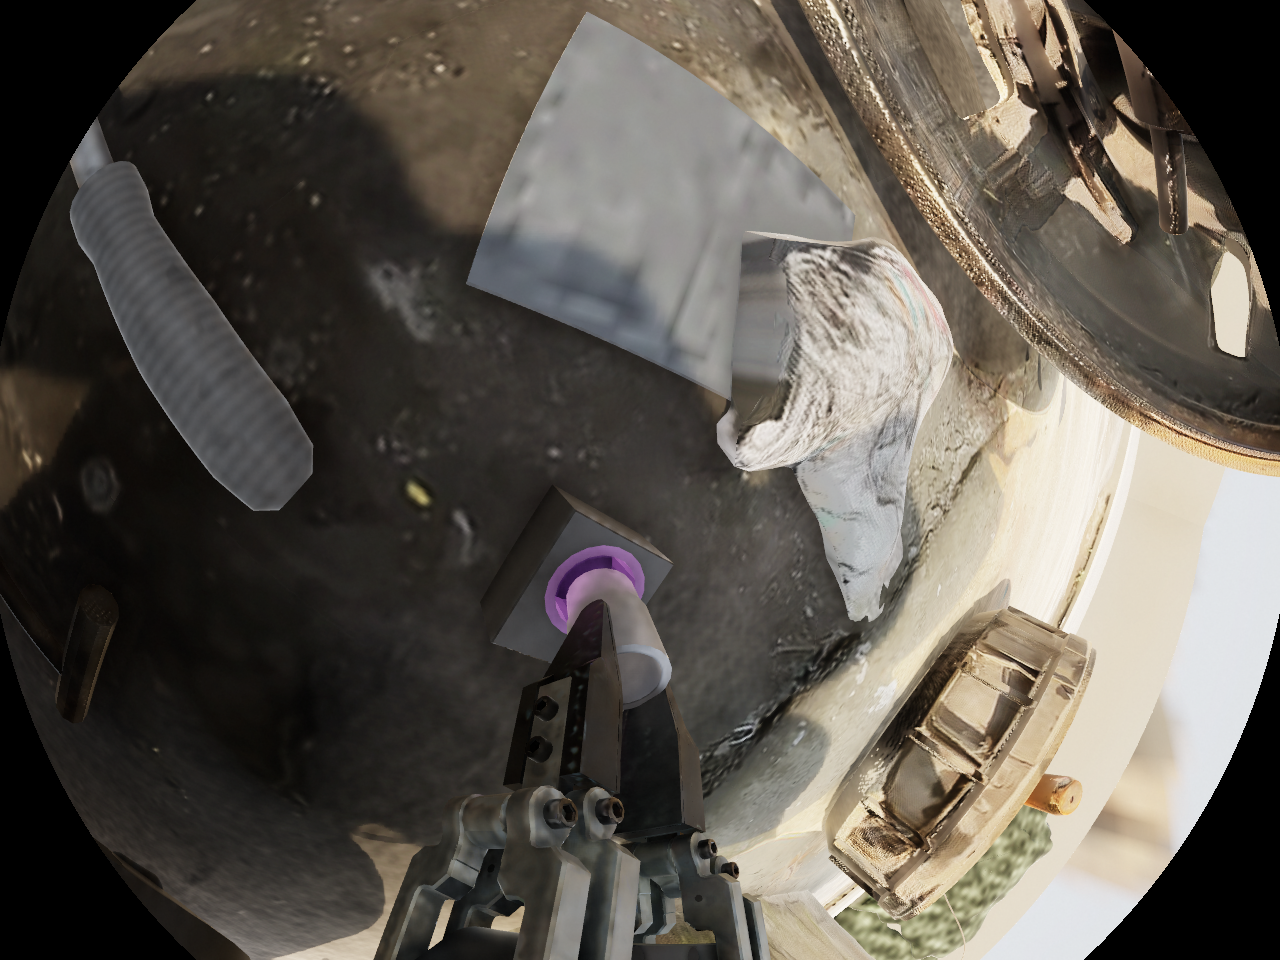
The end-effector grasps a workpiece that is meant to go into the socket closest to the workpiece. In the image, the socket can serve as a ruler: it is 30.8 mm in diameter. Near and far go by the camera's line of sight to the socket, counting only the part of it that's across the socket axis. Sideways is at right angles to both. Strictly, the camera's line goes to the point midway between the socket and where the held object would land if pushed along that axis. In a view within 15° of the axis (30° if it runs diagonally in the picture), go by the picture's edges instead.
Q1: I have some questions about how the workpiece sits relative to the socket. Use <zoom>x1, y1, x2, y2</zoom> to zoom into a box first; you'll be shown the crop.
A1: <zoom>470, 510, 680, 720</zoom>
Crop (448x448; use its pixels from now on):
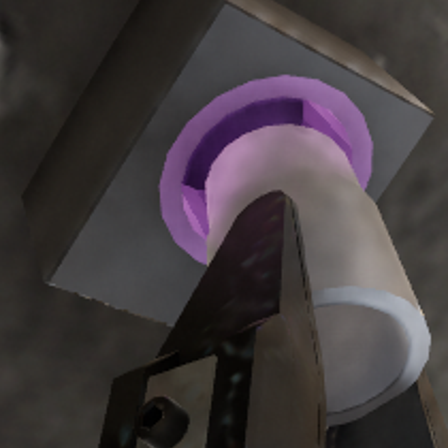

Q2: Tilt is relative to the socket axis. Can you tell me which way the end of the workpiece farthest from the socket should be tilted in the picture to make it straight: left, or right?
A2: Right

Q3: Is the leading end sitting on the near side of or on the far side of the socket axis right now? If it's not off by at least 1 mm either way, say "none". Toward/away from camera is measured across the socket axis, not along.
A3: Near side

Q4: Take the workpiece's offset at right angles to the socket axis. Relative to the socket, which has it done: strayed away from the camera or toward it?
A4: toward
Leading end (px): (278, 186)
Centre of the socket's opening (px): (269, 179)
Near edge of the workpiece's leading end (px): (242, 134)
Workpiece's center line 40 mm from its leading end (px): (330, 362)
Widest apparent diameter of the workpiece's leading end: 148 px
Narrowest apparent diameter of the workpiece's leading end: 117 px
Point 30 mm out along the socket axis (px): (343, 278)
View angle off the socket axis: 37°
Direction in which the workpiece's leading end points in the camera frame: [-0.24, -0.36, 0.90]
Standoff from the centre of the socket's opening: 6.9 mm
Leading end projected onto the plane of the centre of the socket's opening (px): (264, 166)
